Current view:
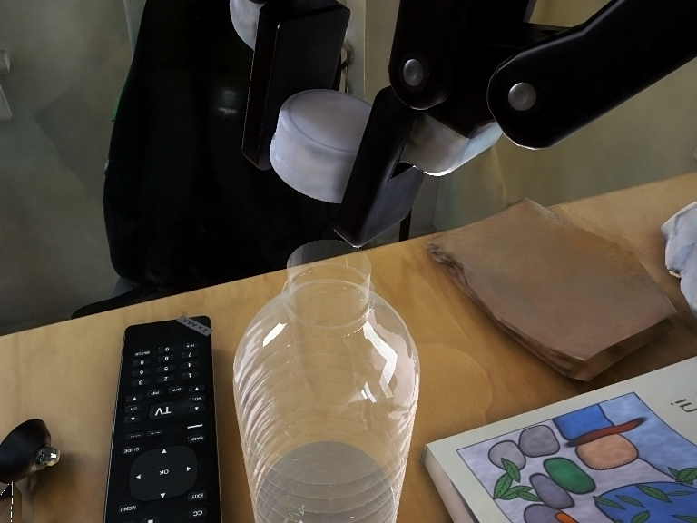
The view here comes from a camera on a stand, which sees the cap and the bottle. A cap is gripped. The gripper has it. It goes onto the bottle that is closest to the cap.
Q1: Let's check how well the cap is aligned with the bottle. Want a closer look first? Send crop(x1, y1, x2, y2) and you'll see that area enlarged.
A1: crop(140, 70, 490, 420)
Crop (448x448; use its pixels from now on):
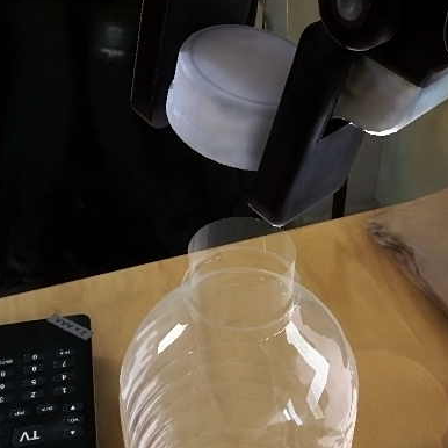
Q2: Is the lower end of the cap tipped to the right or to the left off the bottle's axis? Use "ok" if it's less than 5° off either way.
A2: left
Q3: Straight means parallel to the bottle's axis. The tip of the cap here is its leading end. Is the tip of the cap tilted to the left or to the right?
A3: The tip is tilted to the left.
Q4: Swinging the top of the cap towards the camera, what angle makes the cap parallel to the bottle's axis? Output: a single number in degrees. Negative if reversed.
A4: -6
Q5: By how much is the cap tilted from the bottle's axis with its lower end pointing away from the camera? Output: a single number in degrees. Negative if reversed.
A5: 6
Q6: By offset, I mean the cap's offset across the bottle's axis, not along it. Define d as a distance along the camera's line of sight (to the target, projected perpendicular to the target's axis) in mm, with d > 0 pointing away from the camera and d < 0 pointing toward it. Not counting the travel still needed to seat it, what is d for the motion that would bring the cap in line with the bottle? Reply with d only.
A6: 3
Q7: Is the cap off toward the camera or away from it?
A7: toward
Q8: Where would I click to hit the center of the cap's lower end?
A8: x=242, y=120
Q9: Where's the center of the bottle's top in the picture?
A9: x=241, y=282
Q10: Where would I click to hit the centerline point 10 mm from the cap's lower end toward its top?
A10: x=255, y=74
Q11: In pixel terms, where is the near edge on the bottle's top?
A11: x=241, y=327
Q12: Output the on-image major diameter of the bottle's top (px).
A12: 121 px
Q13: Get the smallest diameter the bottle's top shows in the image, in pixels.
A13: 83 px
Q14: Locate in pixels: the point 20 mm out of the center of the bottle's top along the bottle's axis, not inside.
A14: x=242, y=212
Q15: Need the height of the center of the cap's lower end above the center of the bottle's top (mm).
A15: 44 mm
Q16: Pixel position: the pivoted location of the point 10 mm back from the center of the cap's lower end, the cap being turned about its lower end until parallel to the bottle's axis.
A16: x=243, y=70
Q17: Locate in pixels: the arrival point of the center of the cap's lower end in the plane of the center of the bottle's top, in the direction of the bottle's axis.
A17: x=241, y=292
